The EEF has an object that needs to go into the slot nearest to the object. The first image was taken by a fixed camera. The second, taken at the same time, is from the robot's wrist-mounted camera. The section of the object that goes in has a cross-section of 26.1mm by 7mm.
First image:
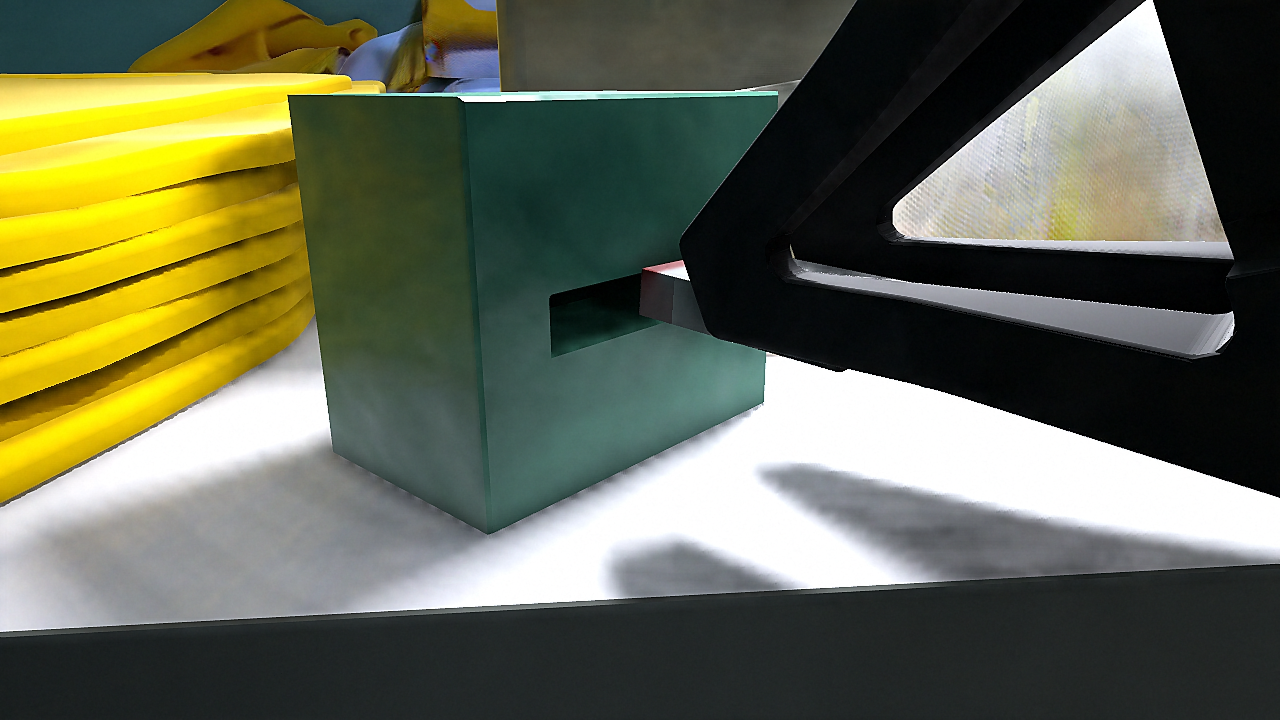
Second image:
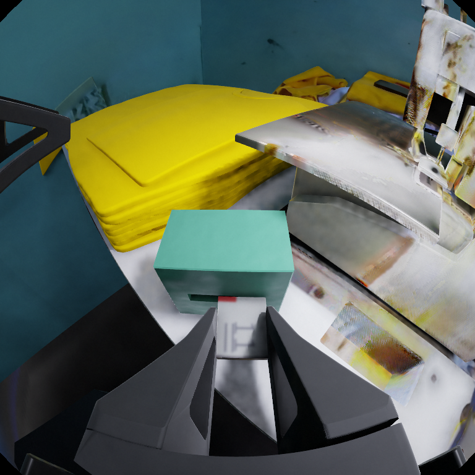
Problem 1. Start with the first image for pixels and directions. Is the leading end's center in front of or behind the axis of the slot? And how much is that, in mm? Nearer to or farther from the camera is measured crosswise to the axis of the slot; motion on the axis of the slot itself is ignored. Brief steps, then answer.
The first image: leading end at [692, 278], slot at [621, 307]
The second image: leading end at [241, 299], slot at [213, 298]
Let g be the gap along the axis, d the offset away from the first image's camera, and s the offset downward in the first image
s ≈ -6.3 mm
In the first image it looks 9.9 mm out along the axis: 0.75 g + 0.66 d + 0.02 s = 9.9
In the second image it looks 15.5 mm across the axis (right is positive): 0.99 d - 0.16 s = 15.5
Solving: g = 0.5 mm, d = 14.6 mm
So: behind, 14.6 mm
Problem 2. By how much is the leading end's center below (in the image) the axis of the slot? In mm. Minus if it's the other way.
-6.3
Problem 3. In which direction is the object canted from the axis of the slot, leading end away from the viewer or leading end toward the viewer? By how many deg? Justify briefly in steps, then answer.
If it were straight, the object would be seen about 53° from end-on
It's seen about 54° from end-on
Its back end leans 54 - 53 = 1° away from the viewer, so its leading end points toward the viewer
So: toward, 1 deg
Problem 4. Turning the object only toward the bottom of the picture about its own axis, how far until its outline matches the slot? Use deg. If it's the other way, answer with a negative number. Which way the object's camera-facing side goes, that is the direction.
+1
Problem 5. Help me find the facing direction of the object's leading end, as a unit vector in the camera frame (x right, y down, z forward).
[-0.75, -0.26, 0.61]
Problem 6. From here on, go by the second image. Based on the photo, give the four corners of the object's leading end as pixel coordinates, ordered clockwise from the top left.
[218, 295], [265, 297], [264, 301], [218, 300]
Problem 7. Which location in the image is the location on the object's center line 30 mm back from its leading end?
[240, 353]
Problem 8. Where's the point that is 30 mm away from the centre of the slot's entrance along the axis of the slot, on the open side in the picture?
[208, 351]
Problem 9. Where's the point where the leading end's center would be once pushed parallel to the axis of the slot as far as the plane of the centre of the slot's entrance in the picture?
[241, 298]
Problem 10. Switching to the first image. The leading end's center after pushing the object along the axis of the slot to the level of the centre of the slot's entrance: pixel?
[690, 278]
